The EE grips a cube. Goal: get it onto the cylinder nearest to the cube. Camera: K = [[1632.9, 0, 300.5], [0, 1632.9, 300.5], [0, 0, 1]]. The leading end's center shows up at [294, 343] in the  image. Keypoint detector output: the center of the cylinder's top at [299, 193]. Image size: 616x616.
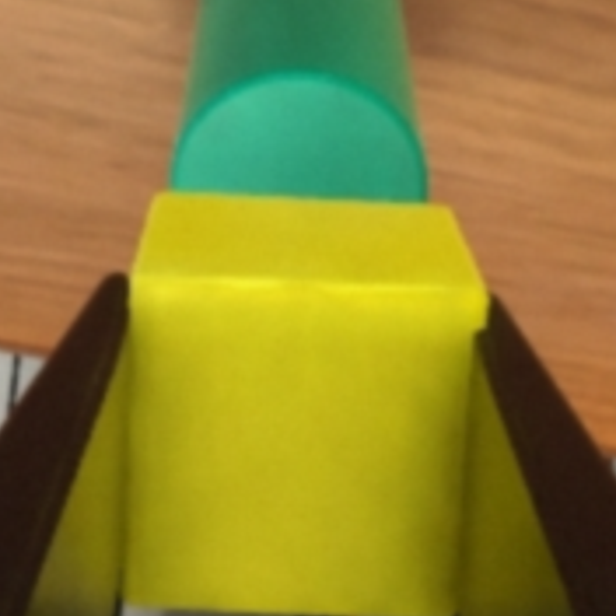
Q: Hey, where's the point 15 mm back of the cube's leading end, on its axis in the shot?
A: [294, 398]

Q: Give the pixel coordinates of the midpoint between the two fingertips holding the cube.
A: [288, 307]

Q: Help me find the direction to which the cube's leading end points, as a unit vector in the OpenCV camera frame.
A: [0.00, -0.30, 0.95]

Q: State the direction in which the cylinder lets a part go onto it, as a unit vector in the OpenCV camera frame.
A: [0.01, -0.50, 0.87]

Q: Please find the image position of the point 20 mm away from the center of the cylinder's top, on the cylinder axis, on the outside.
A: [297, 279]

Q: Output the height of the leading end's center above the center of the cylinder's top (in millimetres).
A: 28.7

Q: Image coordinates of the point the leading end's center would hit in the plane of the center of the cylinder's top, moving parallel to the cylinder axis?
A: [296, 212]

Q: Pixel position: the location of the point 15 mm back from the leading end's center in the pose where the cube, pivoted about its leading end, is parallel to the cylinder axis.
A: [292, 429]

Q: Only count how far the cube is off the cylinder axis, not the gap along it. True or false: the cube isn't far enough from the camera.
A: False

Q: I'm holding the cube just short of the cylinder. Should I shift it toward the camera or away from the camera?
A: I should shift it toward the camera.

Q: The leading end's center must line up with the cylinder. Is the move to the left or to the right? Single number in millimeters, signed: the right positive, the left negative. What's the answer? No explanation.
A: 0.2

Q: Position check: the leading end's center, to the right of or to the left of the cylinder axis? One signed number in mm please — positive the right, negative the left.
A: -0.2

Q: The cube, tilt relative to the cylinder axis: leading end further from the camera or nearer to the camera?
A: Further

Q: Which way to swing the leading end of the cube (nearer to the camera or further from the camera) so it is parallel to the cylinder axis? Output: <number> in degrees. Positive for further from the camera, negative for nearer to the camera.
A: -12
